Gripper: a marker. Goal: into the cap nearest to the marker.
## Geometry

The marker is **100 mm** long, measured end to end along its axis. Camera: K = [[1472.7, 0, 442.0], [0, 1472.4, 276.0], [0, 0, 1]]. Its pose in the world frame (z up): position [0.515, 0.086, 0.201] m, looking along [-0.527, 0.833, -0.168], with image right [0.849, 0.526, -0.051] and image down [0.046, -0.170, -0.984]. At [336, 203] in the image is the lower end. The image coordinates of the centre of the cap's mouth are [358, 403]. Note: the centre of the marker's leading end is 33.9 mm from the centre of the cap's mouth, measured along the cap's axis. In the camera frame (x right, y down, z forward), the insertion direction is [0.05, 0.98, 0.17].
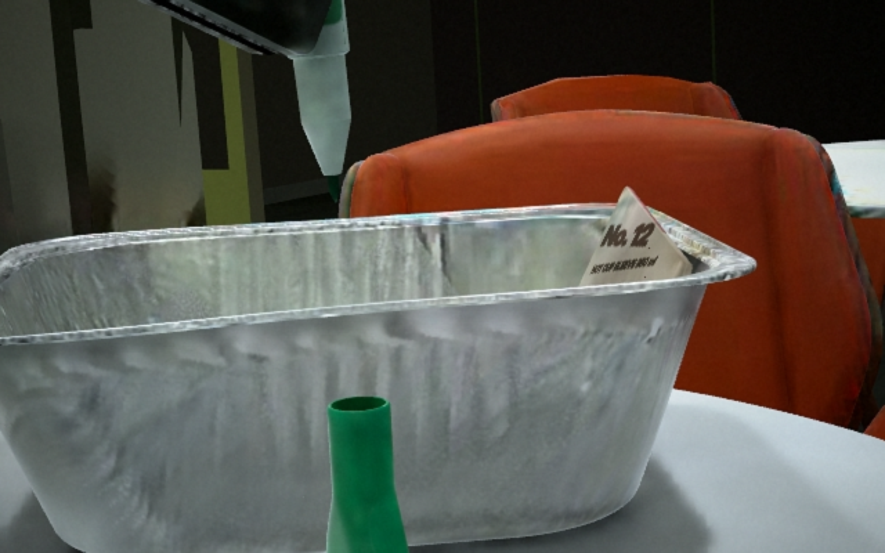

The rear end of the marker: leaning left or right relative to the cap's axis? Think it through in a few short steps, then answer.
Lower end at [336, 203]
20 mm back along its center line: [322, 84]
If it were straight, that would be at [328, 83]
The difference has a component of 6.4 px left
At about 6.08 px/mm, that's 6.4 / 6.08 = 1.1 mm
Its rear end leans asin(1.1 / 20) = 3° that way, so its lower end points right
Final answer: left
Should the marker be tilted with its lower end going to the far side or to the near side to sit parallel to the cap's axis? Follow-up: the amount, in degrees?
near side, 2°
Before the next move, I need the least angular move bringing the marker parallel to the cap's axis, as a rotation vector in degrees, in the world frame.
[-4, 1, 0]
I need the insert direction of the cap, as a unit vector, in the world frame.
[0.00, 0.00, -1.00]
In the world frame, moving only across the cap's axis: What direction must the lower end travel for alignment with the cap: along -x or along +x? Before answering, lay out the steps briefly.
Move right ≈ 1.6 mm, along [0.81, 0.59, 0.00]
Move to the far side ≈ -2.8 mm, along [-0.59, 0.81, 0.00]
x: 1.6 × 0.81 + -2.8 × -0.59 = 2.9 mm
Final answer: +x
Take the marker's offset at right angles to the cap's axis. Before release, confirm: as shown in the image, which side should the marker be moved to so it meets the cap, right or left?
Right
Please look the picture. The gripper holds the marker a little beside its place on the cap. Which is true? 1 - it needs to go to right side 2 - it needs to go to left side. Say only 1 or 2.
1
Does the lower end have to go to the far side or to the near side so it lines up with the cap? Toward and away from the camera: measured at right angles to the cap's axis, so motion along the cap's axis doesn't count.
near side
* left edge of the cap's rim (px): [330, 405]
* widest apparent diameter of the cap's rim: 55 px
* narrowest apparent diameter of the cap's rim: 14 px
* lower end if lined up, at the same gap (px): [345, 205]
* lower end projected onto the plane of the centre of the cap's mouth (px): [348, 400]
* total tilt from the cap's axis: 4°
